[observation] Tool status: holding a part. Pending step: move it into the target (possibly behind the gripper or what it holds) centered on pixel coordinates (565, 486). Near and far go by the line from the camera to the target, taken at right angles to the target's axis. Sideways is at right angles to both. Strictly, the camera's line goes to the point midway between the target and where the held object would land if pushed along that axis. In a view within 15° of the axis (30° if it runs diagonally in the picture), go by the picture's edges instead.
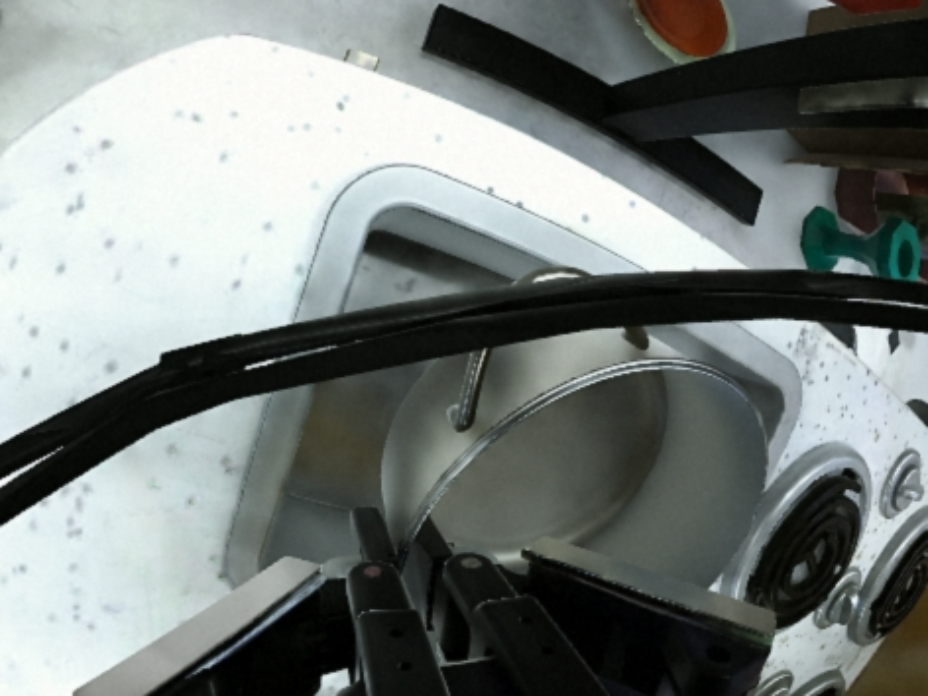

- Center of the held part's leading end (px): [530, 446]
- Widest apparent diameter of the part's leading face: 271 px
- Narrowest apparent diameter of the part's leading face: 207 px
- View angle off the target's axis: 39°
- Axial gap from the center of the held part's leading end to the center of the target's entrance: 9 mm
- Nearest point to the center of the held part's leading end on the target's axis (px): [574, 495]
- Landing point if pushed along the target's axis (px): [521, 437]
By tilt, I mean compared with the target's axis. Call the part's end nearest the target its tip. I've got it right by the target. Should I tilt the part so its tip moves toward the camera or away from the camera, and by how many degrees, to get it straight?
Tip away from the camera, 8°
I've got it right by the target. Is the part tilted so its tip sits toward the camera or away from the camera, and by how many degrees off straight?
Tip toward the camera, 8°
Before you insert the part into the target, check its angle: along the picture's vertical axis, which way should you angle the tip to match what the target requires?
Down
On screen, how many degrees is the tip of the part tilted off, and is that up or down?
7°, up
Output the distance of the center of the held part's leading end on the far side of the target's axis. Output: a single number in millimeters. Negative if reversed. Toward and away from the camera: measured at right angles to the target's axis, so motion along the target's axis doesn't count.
-33
